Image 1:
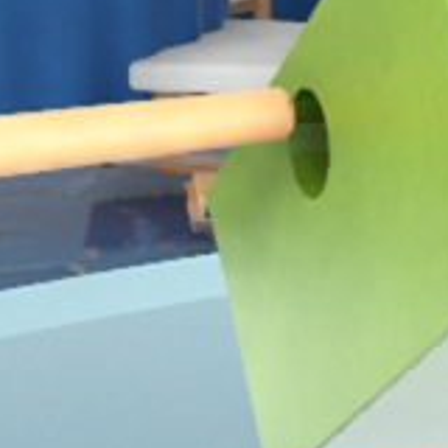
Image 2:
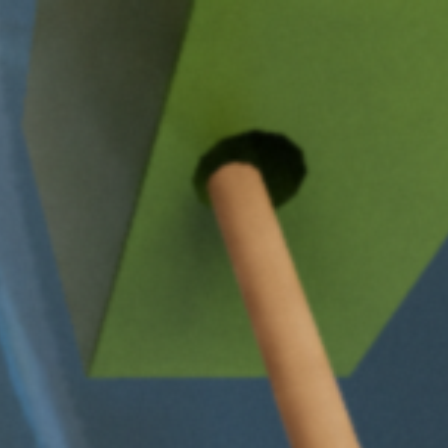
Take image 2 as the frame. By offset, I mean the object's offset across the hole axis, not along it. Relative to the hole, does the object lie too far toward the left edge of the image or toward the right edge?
It lies too far toward the left edge.
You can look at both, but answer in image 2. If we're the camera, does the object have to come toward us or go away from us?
away from us
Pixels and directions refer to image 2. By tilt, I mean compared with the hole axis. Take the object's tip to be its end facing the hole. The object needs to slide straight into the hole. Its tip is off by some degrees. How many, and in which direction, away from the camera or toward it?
2 degrees, toward the camera.
